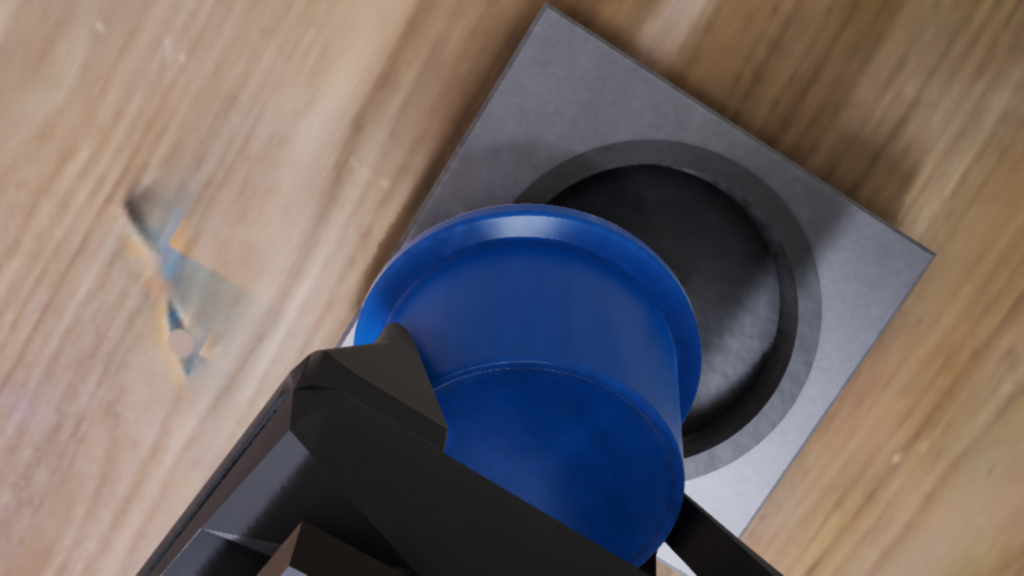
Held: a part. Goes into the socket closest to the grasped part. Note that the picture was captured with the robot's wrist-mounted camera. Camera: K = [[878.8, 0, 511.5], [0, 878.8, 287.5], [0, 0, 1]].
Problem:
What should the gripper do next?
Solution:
Tilt the part's tail end 22 deg up in the image, pivoting on its leading end. Shift the part 32.9 mm right and 5.2 mm up in the image. Then push it straight in.
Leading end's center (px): (526, 359)
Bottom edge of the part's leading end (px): (527, 489)
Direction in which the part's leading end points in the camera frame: [0.03, -0.49, 0.87]
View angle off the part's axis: 34 deg
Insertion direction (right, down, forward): [0.01, -0.13, 0.99]
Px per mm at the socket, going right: 3.7
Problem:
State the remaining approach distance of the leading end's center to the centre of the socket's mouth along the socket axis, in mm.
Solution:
Can't tell exactly when looking along the axis: roughly 27 to 52 mm. A look from the side would help.
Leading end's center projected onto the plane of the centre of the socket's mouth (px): (525, 336)
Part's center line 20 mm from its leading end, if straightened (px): (527, 378)
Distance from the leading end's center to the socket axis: 33.3 mm
